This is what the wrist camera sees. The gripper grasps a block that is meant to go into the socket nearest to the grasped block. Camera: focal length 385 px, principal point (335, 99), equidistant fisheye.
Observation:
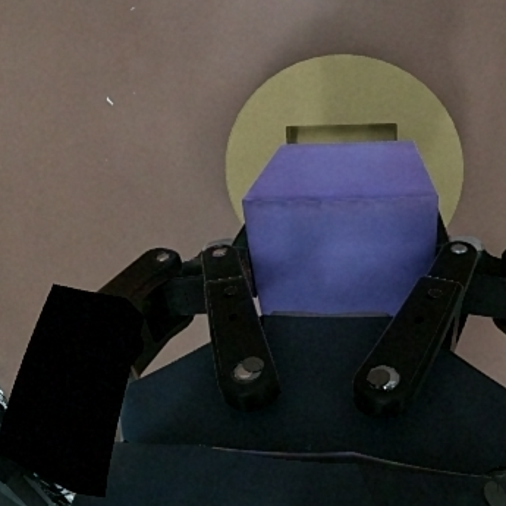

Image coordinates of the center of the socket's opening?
(342, 178)

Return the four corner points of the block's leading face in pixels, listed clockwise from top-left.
(280, 143), (413, 139), (411, 255), (292, 257)

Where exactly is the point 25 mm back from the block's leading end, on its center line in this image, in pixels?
(347, 230)

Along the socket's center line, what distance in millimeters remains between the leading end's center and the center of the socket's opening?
Hard to tell from this far: about 45 to 69 mm. A closer look would settle it.

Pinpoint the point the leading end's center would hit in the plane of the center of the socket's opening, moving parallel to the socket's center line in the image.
(351, 172)

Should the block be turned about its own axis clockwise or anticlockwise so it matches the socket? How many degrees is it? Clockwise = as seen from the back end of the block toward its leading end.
1° clockwise

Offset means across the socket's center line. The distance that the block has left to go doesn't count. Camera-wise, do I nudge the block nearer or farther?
farther

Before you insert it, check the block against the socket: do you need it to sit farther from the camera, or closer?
Farther

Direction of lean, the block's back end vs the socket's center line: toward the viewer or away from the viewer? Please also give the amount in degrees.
3° away

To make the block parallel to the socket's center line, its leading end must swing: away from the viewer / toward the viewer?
away

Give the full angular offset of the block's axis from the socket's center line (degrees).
3
